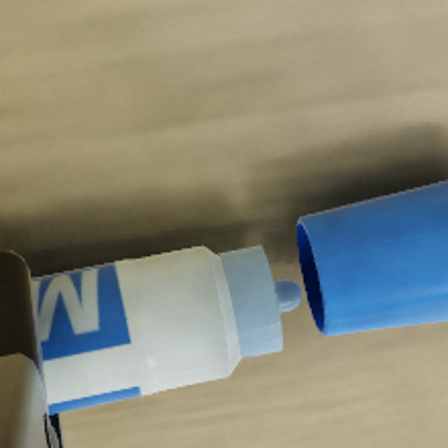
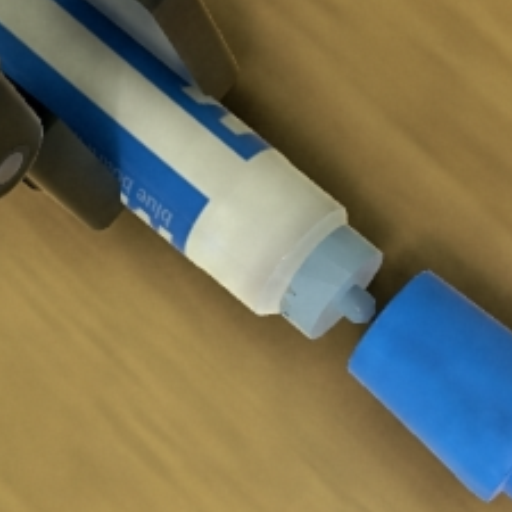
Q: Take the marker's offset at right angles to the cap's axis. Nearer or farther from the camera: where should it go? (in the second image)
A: farther
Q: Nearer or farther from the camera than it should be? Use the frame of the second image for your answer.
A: nearer
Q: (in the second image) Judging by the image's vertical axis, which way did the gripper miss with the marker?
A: Down
